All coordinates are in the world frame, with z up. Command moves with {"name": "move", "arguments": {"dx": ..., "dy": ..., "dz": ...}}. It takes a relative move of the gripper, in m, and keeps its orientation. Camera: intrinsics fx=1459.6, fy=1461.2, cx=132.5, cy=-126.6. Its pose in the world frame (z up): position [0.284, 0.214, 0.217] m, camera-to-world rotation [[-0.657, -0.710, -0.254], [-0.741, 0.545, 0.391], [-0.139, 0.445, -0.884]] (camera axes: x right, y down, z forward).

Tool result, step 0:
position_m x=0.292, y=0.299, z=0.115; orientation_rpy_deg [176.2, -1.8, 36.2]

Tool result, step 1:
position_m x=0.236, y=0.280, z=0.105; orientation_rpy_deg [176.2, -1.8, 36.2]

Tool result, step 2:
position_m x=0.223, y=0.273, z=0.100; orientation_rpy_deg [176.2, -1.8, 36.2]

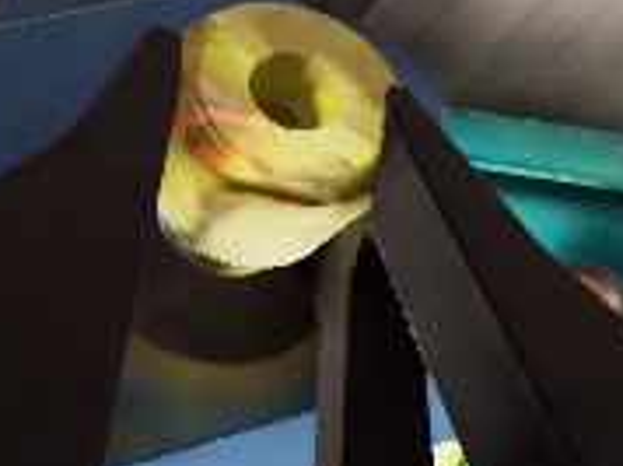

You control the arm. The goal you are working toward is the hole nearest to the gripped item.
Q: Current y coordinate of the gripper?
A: 0.273
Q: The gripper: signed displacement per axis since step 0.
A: x=-0.069, y=-0.026, z=-0.015
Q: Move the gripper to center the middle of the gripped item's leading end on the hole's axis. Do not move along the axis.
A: {"name": "move", "arguments": {"dx": 0.000, "dy": -0.001, "dz": -0.002}}
